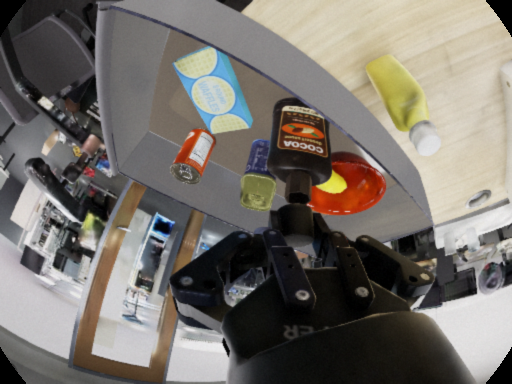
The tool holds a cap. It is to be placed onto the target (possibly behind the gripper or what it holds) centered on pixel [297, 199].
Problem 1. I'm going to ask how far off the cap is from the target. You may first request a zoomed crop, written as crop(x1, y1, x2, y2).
crop(250, 140, 350, 240)
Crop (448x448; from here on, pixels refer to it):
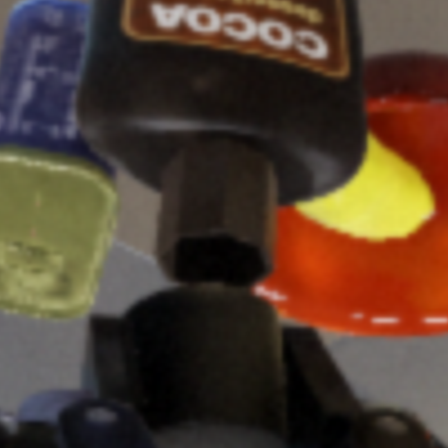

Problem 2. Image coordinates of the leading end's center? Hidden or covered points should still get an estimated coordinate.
(198, 324)

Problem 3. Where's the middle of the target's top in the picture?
(214, 264)

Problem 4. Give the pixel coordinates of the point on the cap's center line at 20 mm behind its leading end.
(202, 423)

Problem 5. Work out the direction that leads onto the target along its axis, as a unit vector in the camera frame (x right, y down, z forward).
[0.17, -0.82, 0.54]

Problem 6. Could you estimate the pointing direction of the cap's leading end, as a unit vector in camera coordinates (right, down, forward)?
[0.06, -0.82, 0.57]

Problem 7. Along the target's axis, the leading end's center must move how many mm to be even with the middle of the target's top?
19.3 mm

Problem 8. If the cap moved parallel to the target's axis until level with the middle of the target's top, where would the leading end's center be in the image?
(206, 239)

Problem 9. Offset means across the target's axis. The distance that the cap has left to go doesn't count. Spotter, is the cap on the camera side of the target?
Yes

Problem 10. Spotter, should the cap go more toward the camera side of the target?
No

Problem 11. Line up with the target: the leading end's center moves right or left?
right

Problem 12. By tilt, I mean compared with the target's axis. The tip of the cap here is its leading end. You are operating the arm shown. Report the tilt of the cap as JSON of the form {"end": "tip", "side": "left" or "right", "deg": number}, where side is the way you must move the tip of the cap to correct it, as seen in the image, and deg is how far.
{"end": "tip", "side": "right", "deg": 7}

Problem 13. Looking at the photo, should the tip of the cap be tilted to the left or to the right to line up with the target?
To the right.
